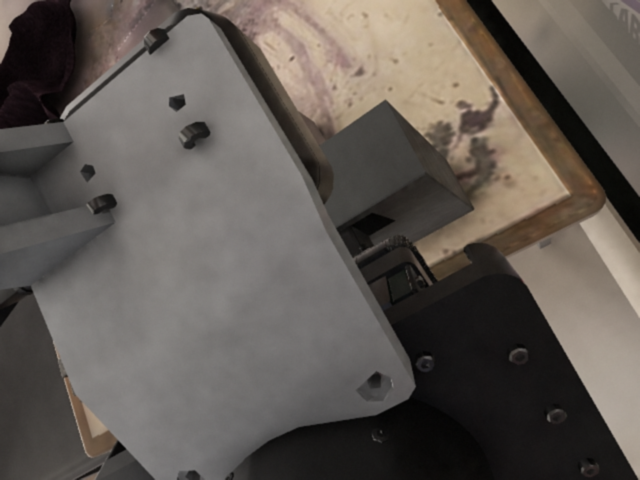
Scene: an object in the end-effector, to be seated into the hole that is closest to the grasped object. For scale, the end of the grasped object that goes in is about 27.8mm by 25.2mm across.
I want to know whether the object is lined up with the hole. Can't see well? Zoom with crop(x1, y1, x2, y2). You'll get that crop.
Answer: crop(280, 150, 470, 340)
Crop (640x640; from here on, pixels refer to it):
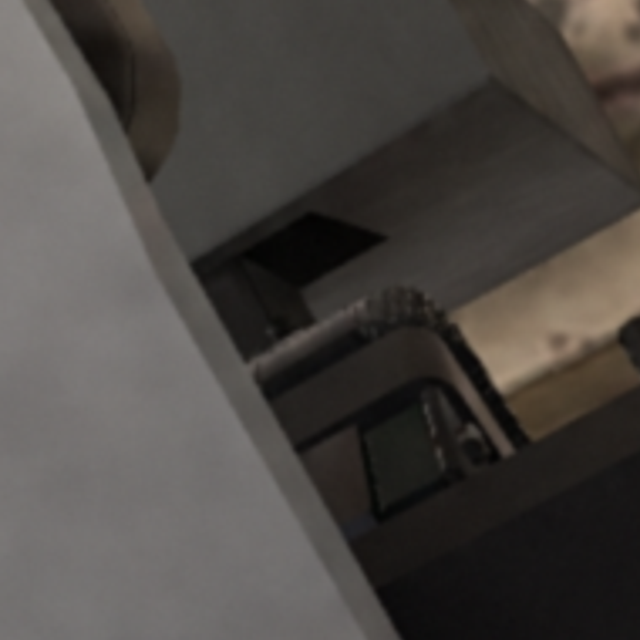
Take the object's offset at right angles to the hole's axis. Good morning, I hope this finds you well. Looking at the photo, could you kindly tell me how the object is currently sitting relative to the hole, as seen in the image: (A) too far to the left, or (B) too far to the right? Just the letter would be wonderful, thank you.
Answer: A
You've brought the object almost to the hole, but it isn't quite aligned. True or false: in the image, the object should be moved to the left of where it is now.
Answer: False
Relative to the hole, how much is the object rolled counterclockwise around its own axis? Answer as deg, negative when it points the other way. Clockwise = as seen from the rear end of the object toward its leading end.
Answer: -8
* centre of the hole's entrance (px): (264, 277)
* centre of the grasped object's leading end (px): (183, 316)
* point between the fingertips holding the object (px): (234, 427)
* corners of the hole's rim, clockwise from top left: (128, 320), (310, 211), (390, 237), (226, 332)
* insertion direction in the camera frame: [-0.40, -0.88, 0.27]
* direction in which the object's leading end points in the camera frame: [-0.40, -0.87, 0.27]
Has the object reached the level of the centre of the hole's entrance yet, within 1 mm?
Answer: yes
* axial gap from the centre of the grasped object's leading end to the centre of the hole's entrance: 0.1 mm
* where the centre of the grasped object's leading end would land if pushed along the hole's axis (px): (182, 315)
